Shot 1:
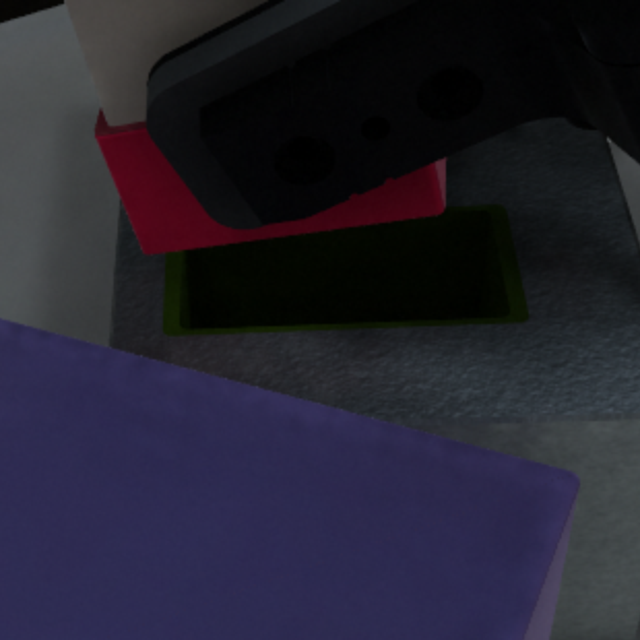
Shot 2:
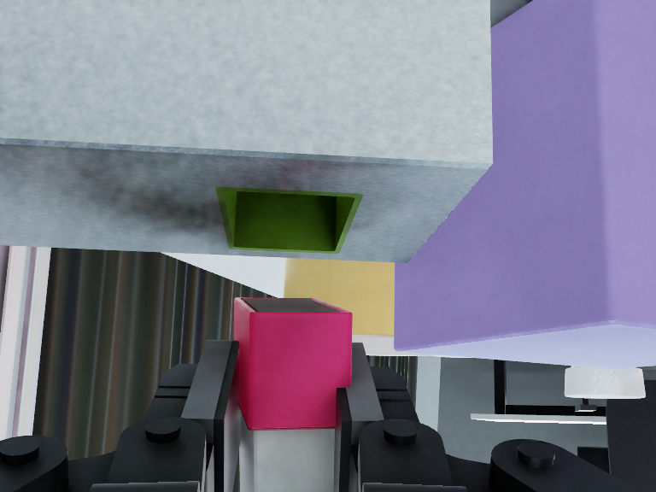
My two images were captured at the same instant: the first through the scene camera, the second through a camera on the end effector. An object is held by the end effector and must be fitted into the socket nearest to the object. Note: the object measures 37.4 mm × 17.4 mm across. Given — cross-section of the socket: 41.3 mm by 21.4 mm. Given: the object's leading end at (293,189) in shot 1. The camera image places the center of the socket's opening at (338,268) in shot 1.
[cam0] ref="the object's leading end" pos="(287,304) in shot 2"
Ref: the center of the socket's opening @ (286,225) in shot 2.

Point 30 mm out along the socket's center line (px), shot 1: (341,72)
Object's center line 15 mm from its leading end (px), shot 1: (264,93)
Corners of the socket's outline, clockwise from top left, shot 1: (182,224), (489,210), (511,317), (179,329)
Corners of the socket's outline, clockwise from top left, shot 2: (222,190), (355,197), (334,251), (233,247)
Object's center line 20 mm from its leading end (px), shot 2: (285,409)
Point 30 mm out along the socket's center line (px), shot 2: (279,388)
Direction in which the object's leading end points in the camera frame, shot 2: [0.02, -1.00, 0.00]
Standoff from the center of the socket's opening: 1.39 cm
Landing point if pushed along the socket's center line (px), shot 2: (290,232)
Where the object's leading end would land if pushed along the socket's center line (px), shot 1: (294,274)
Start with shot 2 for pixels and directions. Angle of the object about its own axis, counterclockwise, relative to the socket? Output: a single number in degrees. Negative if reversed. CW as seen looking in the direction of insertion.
-7
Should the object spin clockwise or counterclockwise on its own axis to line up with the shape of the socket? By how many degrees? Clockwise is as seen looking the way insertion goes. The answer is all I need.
7 degrees counterclockwise
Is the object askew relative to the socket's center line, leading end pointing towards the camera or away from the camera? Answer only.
Towards
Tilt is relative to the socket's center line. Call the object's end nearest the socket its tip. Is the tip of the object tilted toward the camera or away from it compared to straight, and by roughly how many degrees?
Toward the camera, 13°
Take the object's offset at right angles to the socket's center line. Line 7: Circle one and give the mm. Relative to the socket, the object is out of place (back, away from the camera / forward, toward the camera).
Back, away from the camera, 5.7 mm
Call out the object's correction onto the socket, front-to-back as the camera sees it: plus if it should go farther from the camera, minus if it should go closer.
-5.7 mm
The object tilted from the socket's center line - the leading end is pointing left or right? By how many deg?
1 degree left
